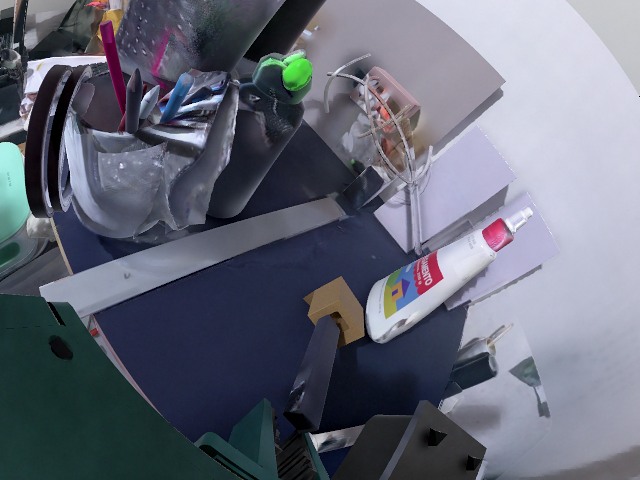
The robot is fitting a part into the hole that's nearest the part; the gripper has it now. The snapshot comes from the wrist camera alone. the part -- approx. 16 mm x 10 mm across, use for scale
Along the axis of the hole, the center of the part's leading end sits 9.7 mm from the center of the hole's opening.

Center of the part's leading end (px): [329, 324]
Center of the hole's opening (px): [336, 323]
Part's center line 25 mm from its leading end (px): [323, 343]
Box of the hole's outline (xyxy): [323, 310, 350, 335]
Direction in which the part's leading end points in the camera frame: [0.17, -0.22, 0.96]
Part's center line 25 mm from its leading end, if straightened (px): [325, 346]
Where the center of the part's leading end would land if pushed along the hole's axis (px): [330, 317]

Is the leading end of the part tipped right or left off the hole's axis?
Right

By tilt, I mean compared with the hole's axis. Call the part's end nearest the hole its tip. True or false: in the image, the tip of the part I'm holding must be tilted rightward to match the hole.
False

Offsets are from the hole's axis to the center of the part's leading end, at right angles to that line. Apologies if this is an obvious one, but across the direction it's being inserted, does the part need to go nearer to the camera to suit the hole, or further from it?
further

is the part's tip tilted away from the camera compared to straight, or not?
yes

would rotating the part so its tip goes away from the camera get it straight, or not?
no

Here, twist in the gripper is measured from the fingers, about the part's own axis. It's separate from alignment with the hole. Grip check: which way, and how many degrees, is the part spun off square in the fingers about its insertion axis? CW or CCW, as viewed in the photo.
CW 13.9°

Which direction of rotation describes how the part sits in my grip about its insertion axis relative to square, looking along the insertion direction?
Clockwise
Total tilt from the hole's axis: 4.6°
